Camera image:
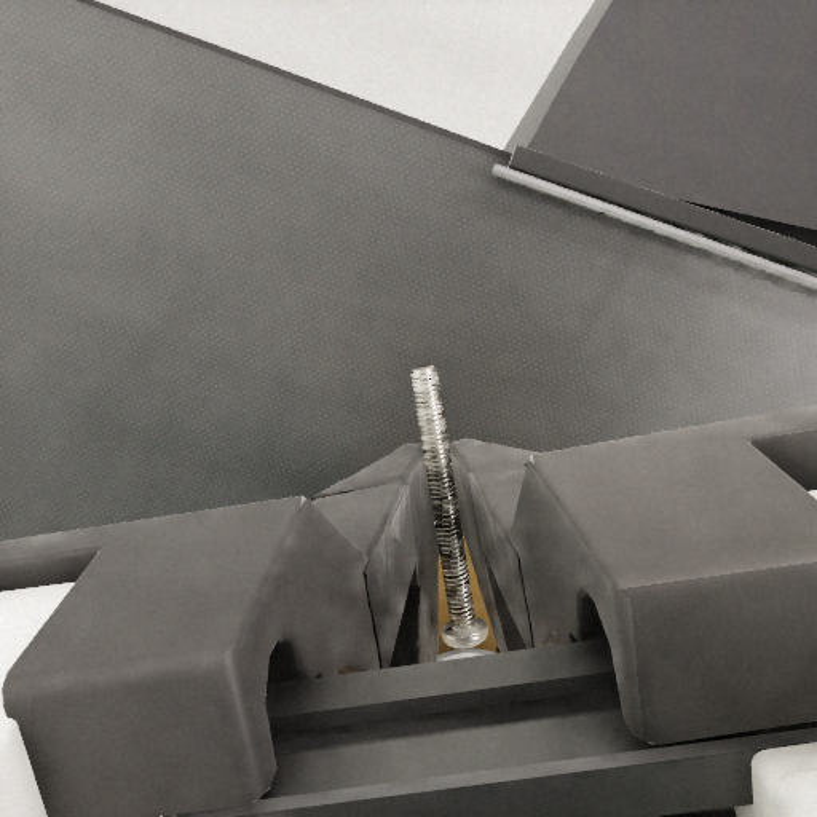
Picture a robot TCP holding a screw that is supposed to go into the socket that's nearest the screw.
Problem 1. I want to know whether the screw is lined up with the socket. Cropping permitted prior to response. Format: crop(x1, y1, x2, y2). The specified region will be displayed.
crop(330, 457, 690, 817)
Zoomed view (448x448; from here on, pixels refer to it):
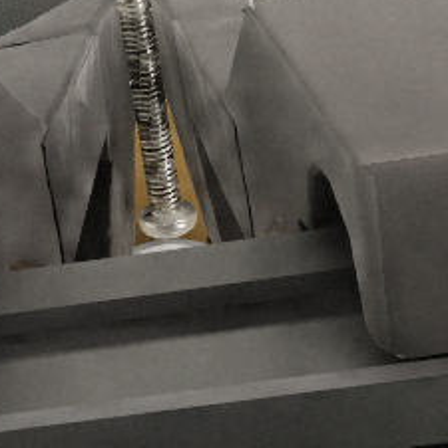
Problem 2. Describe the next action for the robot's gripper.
Swing the screw's rear end 4 degrees right and 5 degrees to the near side, pivoting on its leading end. Shift the screw 5.6 mm to the near side. Then guide it straight in.
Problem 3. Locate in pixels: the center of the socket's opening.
[171, 270]
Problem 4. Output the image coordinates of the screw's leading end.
[169, 231]
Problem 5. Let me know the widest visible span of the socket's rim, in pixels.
99
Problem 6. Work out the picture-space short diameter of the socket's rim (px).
55
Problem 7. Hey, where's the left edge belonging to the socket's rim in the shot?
[121, 273]
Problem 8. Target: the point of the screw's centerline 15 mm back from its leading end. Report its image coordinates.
[151, 114]
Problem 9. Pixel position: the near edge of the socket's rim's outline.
[173, 299]
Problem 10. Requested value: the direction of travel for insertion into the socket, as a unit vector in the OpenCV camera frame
[0.08, 0.97, 0.24]
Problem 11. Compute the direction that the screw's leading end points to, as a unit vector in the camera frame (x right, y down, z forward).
[0.16, 0.98, 0.15]
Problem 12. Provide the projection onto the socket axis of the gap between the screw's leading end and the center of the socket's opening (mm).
1.8
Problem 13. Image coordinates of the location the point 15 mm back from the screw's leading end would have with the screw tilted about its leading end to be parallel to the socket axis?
[161, 117]
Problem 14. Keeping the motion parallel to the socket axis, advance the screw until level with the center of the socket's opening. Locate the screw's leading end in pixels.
[170, 244]
